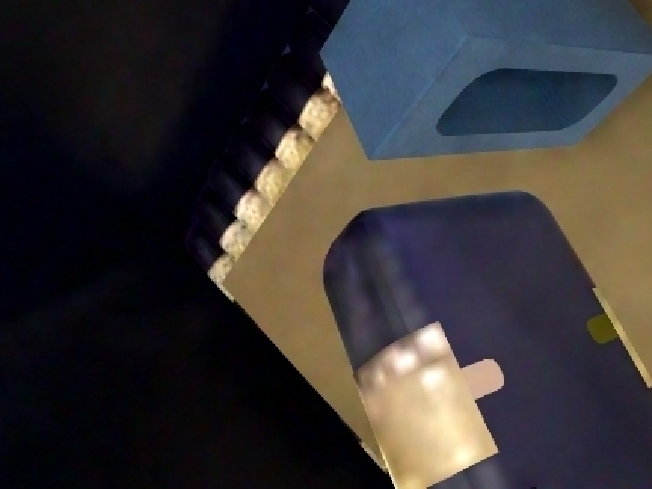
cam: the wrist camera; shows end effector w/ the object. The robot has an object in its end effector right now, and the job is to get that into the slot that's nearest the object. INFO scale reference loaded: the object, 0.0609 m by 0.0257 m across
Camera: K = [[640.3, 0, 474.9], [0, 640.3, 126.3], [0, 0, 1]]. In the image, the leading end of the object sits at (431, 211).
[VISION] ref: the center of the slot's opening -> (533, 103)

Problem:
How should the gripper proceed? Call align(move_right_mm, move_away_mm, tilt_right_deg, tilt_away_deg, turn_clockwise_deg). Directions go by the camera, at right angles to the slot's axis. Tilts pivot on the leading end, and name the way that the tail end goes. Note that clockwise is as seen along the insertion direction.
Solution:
align(36.1, 19.8, 0, 1, -1)
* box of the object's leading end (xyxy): [324, 183, 522, 243]
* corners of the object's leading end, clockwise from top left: (359, 200), (522, 183), (485, 218), (324, 243)
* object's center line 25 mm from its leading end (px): (478, 307)
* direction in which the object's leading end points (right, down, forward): [-0.44, -0.79, 0.44]
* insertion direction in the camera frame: [-0.44, -0.79, 0.42]
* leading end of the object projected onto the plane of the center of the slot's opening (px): (398, 142)
